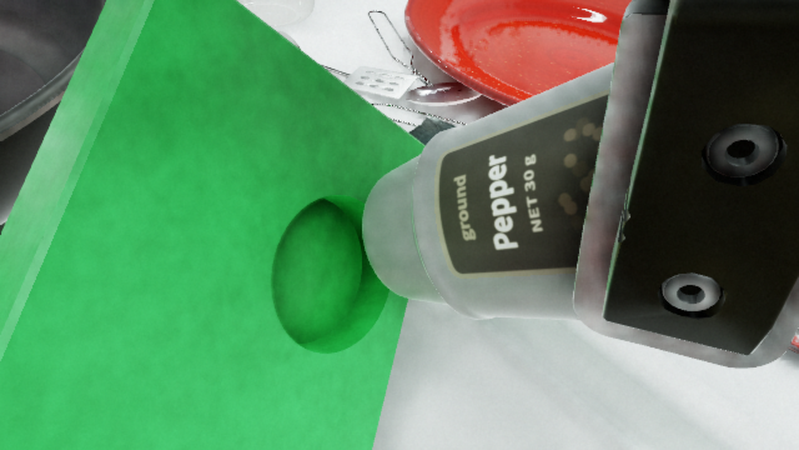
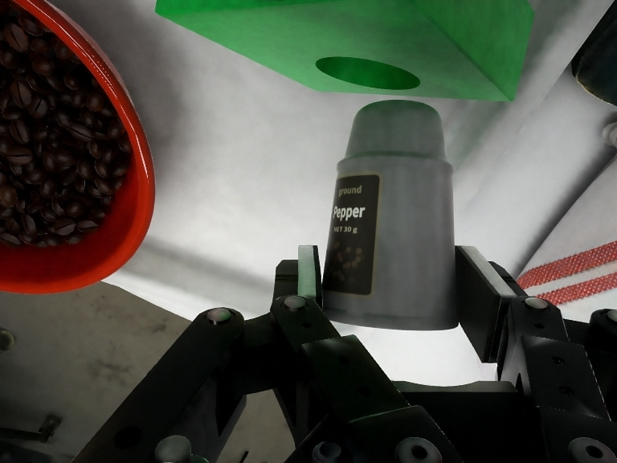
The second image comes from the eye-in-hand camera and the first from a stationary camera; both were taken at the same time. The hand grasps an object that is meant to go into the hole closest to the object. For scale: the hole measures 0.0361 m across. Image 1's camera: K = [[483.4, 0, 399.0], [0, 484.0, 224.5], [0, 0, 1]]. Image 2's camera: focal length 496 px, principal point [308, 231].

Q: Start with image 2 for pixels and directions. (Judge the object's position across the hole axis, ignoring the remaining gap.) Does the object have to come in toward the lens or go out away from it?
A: out

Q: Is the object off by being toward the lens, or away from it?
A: Toward the lens, 1 mm.

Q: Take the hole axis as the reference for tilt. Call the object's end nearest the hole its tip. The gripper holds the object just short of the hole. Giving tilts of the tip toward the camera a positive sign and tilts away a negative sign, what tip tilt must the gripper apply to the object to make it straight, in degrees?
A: +6°

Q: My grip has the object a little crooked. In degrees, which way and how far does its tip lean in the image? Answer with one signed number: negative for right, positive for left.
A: 9°

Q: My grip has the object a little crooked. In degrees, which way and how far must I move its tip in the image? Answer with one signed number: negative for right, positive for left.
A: -9°

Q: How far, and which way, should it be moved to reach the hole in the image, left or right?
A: 12 mm left

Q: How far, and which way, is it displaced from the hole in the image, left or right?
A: 12 mm right
